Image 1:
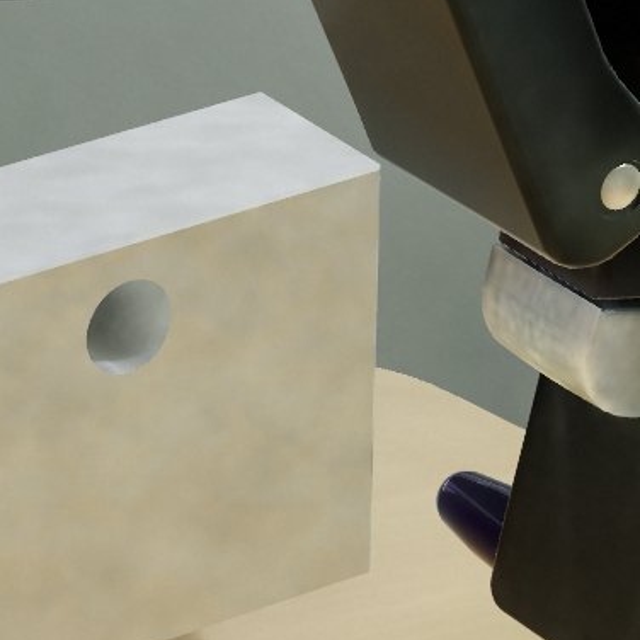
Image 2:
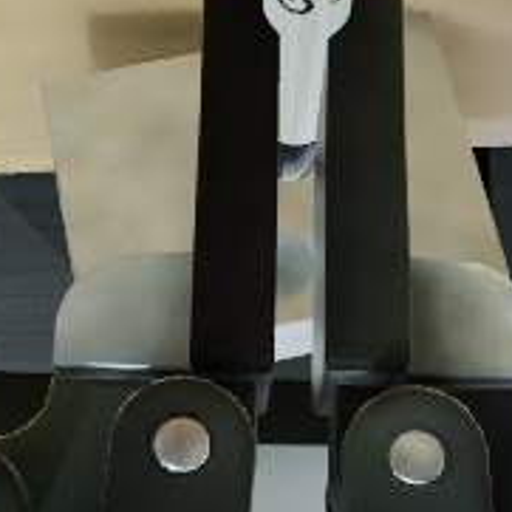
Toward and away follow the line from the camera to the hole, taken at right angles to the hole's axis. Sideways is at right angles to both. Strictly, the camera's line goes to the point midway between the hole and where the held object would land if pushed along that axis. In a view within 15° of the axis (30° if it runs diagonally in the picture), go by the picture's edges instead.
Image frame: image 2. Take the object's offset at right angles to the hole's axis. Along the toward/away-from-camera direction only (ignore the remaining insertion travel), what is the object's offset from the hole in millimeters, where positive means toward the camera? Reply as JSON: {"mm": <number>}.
{"mm": 4.9}

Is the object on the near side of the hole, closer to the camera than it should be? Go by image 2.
Yes

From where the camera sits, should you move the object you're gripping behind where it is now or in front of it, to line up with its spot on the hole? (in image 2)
Behind
